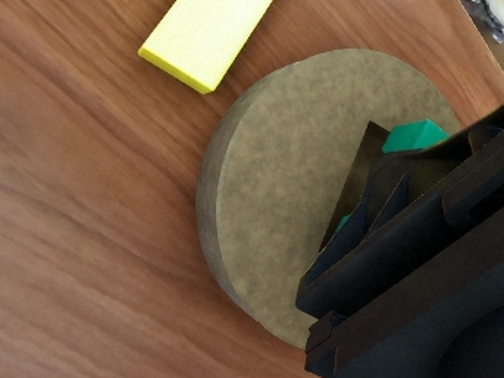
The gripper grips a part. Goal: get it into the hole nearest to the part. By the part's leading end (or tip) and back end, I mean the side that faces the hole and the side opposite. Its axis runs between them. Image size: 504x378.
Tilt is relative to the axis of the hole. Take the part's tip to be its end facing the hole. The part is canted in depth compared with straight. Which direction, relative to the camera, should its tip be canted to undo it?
Toward the camera
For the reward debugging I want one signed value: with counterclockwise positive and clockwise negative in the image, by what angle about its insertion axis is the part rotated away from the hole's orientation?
-9°
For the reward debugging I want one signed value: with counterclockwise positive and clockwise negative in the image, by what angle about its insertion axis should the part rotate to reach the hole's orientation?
9°
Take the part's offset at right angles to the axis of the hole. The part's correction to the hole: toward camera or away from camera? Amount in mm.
Toward camera, 3.3 mm.
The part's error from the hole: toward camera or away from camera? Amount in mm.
Away from camera, 3.3 mm.
